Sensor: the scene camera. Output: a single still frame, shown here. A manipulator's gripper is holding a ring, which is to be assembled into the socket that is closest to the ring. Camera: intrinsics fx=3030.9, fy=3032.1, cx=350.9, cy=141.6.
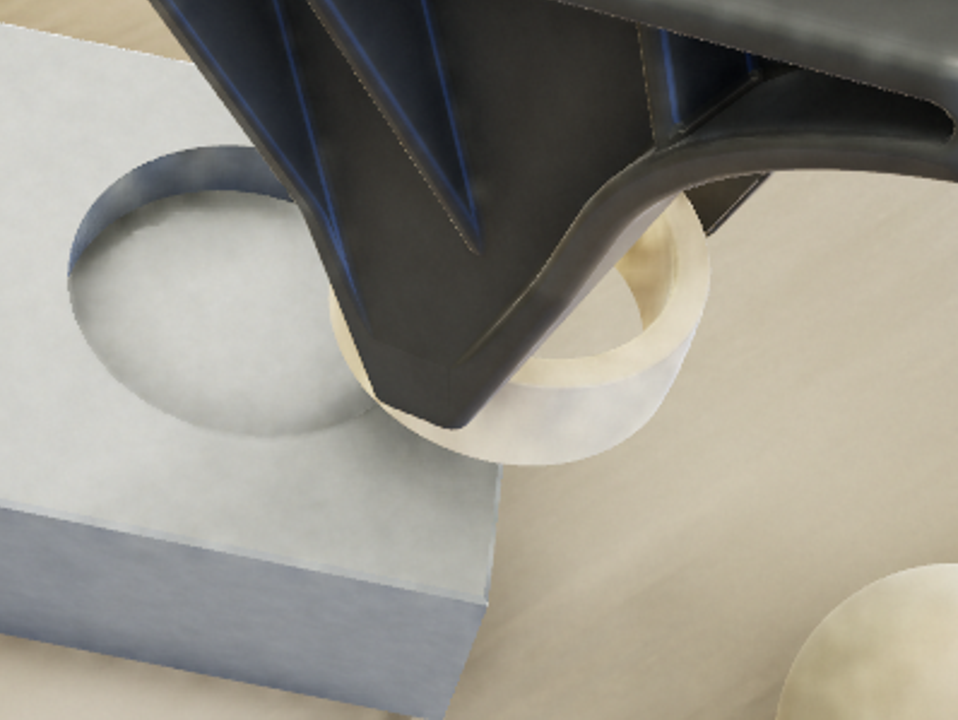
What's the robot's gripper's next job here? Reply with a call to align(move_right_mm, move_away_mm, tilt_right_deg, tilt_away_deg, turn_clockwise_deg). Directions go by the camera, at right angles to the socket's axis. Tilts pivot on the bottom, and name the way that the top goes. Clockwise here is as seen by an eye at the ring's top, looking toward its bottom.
align(-29.2, 4.9, 0, -1, 0)
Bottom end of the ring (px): [503, 318]
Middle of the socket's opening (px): [249, 285]
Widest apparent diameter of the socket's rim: 364 px
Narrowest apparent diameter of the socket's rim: 286 px
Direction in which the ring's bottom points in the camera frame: [-0.18, 0.65, 0.74]
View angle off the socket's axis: 38°
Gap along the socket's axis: 13.6 mm
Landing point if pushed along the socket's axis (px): [478, 388]
